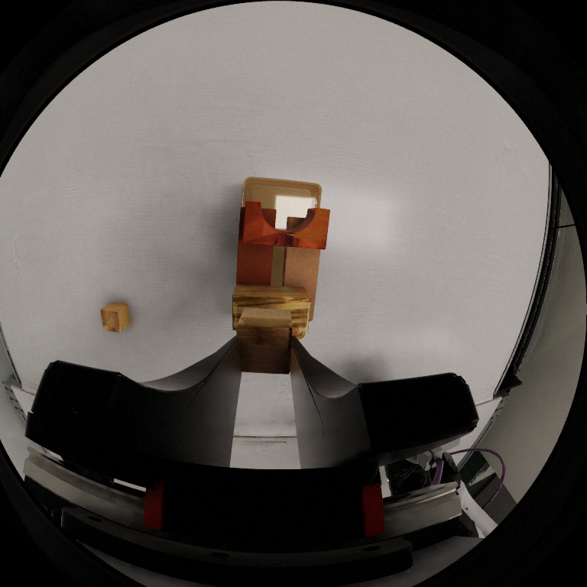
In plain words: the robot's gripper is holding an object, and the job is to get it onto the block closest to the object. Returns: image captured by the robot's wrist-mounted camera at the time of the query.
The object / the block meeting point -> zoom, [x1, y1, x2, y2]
[190, 260, 340, 410]
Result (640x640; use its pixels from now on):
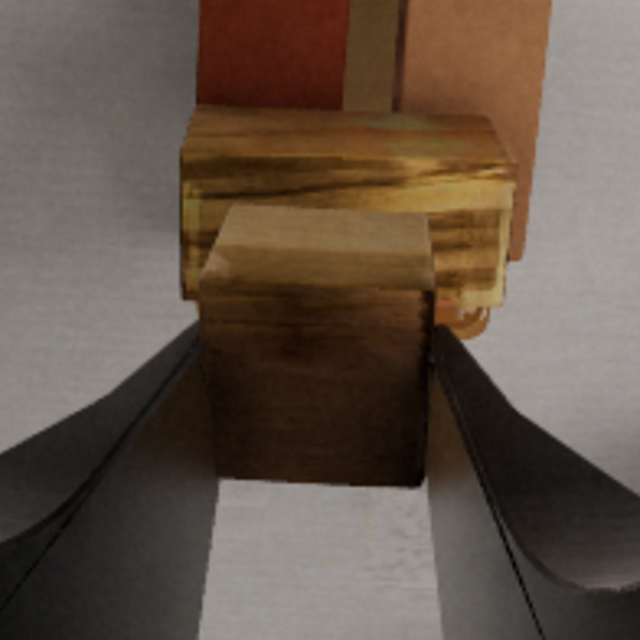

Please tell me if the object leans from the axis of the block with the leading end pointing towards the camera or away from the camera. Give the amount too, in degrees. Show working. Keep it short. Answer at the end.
If it were straight, the object would be seen about 26° from end-on
It's seen about 24° from end-on
Its rear end leans 26 - 24 = 2° towards the camera, so its leading end points away from the camera
=> 2 degrees away

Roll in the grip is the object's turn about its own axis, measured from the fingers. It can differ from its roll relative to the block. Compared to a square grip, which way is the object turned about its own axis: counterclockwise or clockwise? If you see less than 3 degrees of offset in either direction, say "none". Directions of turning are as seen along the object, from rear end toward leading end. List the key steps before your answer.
Across its leading end, its midline runs from (230, 293) to (423, 303)
Square in the fingers, that would run from (230, 297) to (423, 300)
So it's rolled about 2° clockwise
=> none

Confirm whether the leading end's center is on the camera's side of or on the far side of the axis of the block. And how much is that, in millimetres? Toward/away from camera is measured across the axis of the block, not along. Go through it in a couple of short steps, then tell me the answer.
Leading end at (326, 298), block at (346, 234)
Gap along the axis ≈ 30.2 mm
Pushed straight on, it lands at (321, 222)
Its miss has a component of 14.0 px towards the camera
Scale that way ≈ 5.26 px/mm
Offset = 14.0 / 5.26 = 2.7 mm
=> 2.7 mm to the camera's side

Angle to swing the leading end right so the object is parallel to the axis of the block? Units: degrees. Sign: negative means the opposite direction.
-5

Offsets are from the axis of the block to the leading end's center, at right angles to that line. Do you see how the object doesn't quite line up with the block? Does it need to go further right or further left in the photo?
It needs to go further right.

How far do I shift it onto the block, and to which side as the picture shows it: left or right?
4.3 mm to the right

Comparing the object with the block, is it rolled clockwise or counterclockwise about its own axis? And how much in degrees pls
0 degrees

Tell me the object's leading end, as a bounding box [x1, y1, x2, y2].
[230, 201, 429, 388]

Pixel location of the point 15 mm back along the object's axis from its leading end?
(320, 342)

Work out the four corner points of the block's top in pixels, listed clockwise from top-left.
(177, 150), (520, 160), (504, 310), (179, 304)

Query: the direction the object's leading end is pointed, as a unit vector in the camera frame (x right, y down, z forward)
[-0.05, -0.26, 0.96]

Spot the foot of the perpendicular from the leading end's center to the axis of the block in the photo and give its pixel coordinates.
(356, 312)
